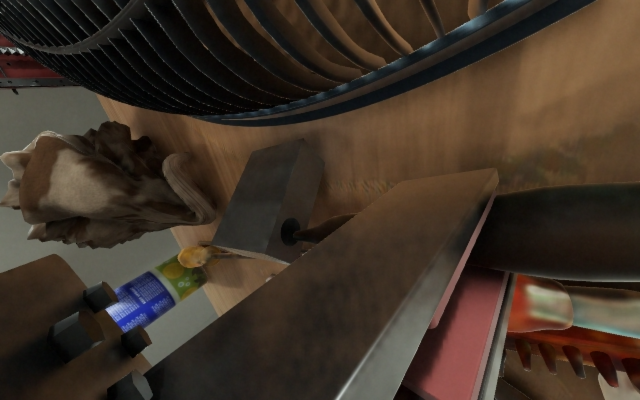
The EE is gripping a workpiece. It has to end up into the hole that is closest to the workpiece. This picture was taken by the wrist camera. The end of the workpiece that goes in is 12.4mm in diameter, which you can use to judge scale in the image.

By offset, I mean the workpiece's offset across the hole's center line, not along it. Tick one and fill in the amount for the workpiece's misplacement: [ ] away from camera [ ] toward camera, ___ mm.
Away from camera, 3 mm
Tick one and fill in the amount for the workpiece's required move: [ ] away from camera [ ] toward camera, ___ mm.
Toward camera, 3 mm
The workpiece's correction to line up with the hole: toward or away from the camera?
Toward
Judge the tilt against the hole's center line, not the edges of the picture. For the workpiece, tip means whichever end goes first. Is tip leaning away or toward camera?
away
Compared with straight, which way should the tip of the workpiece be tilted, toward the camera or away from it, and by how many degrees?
Toward the camera, 10°
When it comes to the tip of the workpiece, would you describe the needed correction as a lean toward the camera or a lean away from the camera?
Toward
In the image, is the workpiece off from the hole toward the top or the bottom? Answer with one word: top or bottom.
bottom
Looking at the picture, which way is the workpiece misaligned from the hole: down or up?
Down
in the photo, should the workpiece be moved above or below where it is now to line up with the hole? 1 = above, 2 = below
1
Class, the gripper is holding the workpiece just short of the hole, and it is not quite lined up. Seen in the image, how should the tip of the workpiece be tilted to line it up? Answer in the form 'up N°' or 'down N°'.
up 4°
